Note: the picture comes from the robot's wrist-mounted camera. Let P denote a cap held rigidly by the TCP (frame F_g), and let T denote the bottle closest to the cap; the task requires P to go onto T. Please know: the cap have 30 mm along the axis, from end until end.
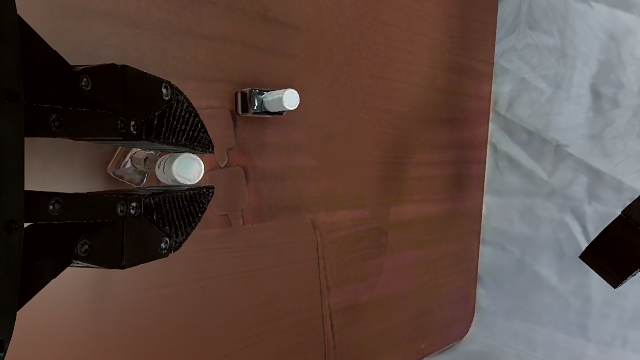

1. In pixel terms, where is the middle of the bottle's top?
(151, 162)

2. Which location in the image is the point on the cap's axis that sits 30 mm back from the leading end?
(188, 169)

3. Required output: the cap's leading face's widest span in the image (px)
31 px

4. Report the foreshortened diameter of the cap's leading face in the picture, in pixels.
30 px

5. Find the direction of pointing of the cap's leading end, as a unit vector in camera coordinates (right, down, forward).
[-0.60, -0.02, 0.80]

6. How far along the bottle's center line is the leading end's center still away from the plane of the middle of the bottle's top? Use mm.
Can't tell exactly from nearly end-on: probably 21 to 47 mm. A side view would help.

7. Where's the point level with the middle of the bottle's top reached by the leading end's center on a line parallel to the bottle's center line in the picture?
(154, 164)

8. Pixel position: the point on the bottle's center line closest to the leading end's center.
(167, 166)

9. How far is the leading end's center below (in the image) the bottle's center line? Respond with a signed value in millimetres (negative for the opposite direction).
+1.7

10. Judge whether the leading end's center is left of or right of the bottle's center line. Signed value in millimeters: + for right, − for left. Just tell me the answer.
+1.9

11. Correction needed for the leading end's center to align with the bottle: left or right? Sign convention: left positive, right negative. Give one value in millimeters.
+1.9

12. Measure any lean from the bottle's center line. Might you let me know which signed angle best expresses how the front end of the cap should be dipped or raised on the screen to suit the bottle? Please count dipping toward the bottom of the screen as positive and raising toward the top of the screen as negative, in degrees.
-5°

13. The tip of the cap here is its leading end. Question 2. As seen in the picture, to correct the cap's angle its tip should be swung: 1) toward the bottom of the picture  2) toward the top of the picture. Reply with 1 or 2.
2
